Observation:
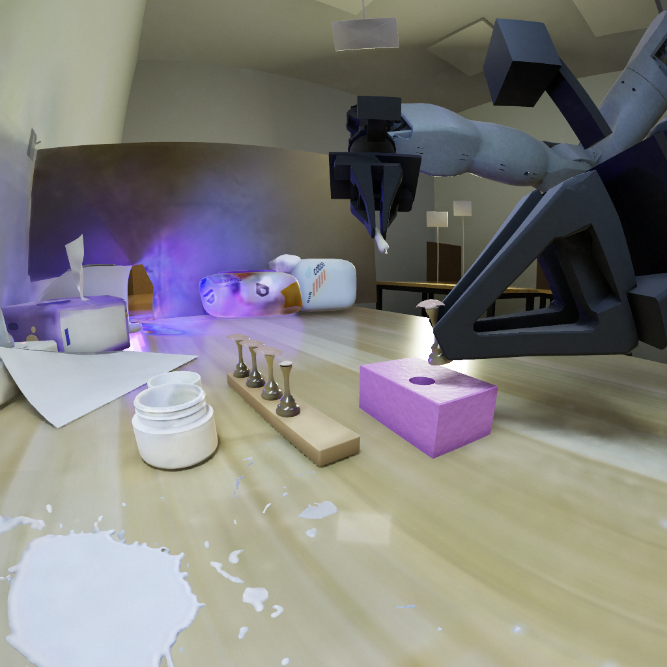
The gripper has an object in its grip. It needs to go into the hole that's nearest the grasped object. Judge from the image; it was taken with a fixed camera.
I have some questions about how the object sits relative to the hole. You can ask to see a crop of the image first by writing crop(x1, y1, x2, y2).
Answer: crop(360, 270, 530, 440)
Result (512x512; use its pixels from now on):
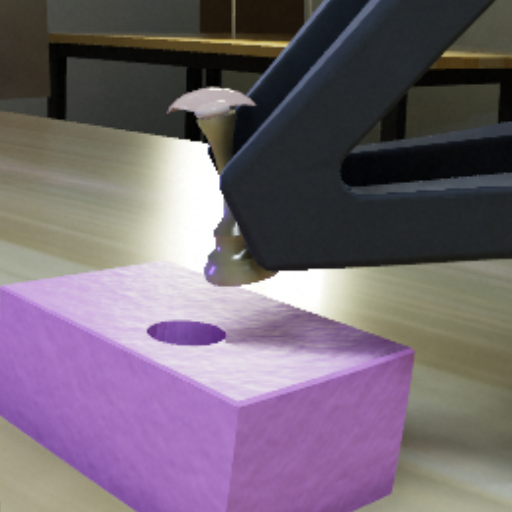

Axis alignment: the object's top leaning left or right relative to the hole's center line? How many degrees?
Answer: 13.1 degrees left

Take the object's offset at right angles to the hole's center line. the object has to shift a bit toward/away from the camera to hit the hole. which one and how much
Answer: away, 3.9 mm

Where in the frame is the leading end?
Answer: [244, 273]

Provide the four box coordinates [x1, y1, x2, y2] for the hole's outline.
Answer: [146, 320, 226, 346]

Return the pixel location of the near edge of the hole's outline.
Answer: [184, 346]

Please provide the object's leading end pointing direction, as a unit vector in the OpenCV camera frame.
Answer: [0.23, 0.96, 0.15]

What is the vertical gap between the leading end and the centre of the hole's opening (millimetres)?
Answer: 10.5

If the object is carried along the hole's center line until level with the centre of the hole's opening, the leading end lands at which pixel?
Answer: [238, 345]

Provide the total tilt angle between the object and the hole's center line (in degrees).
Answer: 13.3

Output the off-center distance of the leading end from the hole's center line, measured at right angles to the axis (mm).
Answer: 8.7
